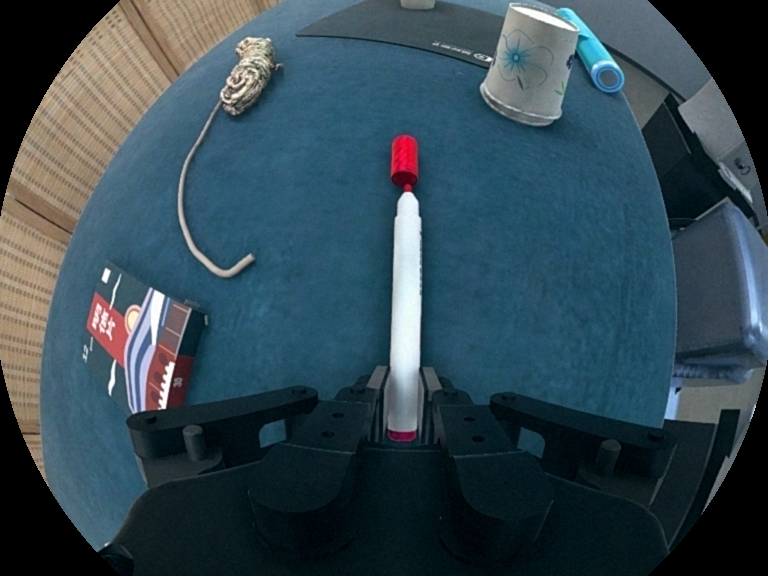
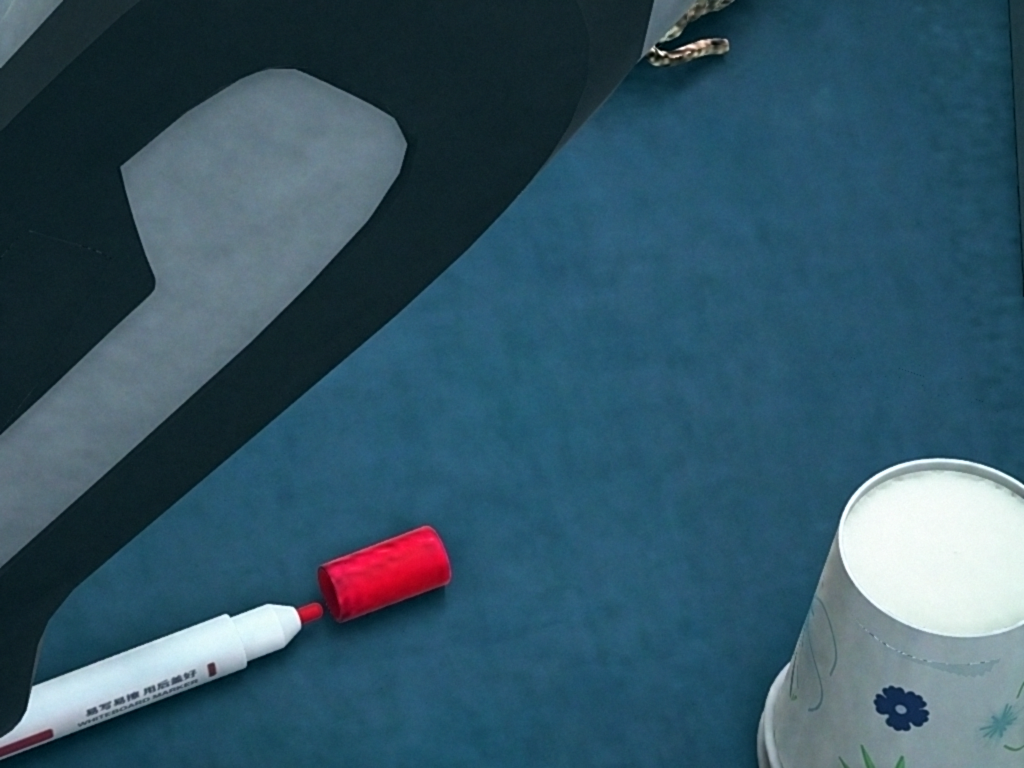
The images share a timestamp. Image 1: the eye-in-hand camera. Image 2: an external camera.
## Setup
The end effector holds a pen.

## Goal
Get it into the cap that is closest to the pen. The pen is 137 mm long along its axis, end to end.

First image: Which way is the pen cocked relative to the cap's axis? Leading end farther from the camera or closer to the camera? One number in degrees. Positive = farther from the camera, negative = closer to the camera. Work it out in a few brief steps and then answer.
If it were straight, the pen would be seen about 53° from end-on
It's seen about 53° from end-on
Its rear end leans 53 - 53 = 0°
Answer: 0

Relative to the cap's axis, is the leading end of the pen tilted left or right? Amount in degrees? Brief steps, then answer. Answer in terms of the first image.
Leading end at [407, 185]
50 mm back along its center line: [407, 263]
If it were straight, that would be at [406, 264]
The difference has a component of 0.7 px right
At about 1.95 px/mm, that's 0.7 / 1.95 = 0.4 mm
Its rear end leans asin(0.4 / 50) = 0° that way
Answer: 0 degrees

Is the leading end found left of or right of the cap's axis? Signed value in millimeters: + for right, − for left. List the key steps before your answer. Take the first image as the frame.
Leading end at [407, 185], cap at [404, 179]
Gap along the axis ≈ 3.1 mm
Pushed straight in, it lands at [408, 181]
Its miss has a component of 3.6 px right
Scale that way ≈ 1.69 px/mm
Offset = 3.6 / 1.69 = 2.1 mm
Answer: +2.1
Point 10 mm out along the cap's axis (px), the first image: [404, 193]
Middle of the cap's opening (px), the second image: [329, 594]
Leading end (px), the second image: [321, 608]
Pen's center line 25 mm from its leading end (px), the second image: [232, 642]
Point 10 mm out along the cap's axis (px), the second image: [293, 608]
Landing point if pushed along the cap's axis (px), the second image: [332, 604]
